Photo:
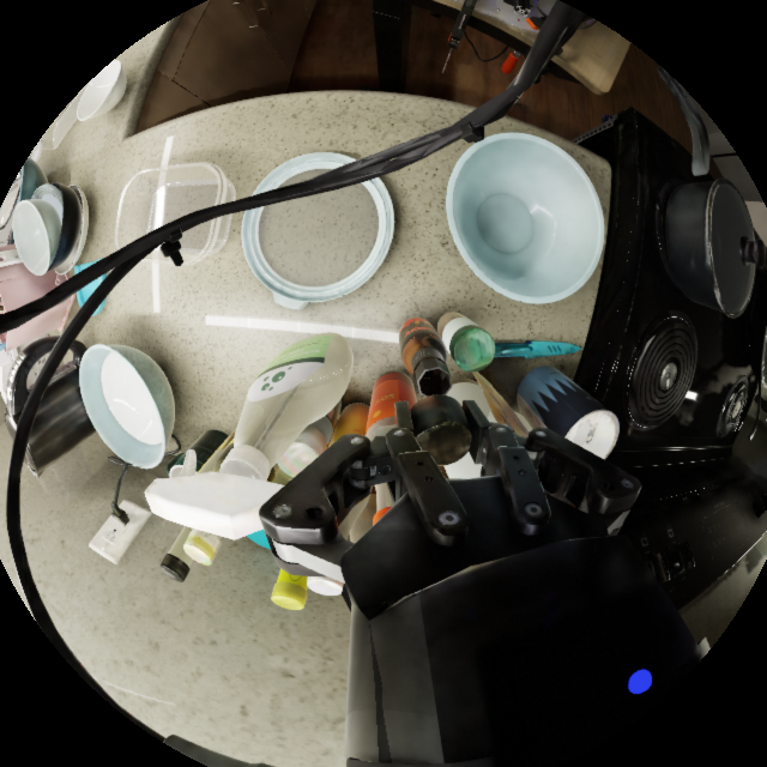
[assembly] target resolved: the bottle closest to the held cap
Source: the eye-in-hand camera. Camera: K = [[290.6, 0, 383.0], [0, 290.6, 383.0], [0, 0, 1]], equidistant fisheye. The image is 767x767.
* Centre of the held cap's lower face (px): (435, 417)
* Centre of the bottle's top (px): (434, 383)
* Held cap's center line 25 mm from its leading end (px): (442, 447)
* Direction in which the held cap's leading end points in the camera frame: [-0.01, -0.54, 0.84]
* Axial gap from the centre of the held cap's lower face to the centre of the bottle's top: 56 mm
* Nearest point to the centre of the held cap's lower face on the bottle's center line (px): (447, 420)
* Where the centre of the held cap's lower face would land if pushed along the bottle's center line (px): (425, 380)

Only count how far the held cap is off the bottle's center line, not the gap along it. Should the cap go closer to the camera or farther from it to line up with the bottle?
Farther

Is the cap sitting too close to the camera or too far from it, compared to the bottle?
Too close

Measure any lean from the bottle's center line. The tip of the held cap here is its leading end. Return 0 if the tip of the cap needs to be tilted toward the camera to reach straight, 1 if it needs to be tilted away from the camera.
1

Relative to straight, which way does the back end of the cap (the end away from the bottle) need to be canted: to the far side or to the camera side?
Camera side
